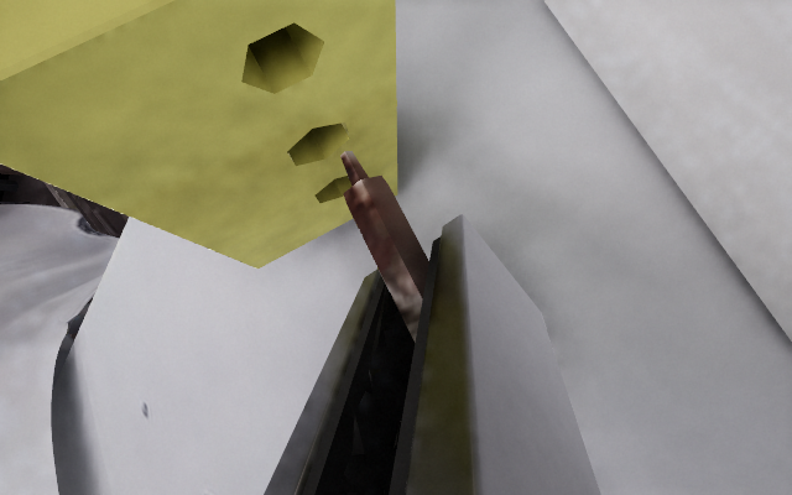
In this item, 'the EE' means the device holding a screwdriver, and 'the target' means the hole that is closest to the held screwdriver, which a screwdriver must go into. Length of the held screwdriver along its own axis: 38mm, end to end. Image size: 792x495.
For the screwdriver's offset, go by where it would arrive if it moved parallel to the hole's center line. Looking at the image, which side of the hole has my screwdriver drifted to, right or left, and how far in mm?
Right, 3 mm

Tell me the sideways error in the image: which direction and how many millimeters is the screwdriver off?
Right, 3 mm

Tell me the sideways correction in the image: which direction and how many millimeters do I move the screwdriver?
Left, 3 mm

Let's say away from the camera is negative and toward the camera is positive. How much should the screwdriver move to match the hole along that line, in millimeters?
+4 mm

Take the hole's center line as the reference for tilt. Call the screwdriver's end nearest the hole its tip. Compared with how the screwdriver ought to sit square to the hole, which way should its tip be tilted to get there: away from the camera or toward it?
Toward it

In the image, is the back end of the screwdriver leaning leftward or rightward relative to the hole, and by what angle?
Leftward, 2.4°

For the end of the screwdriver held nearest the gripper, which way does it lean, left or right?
left
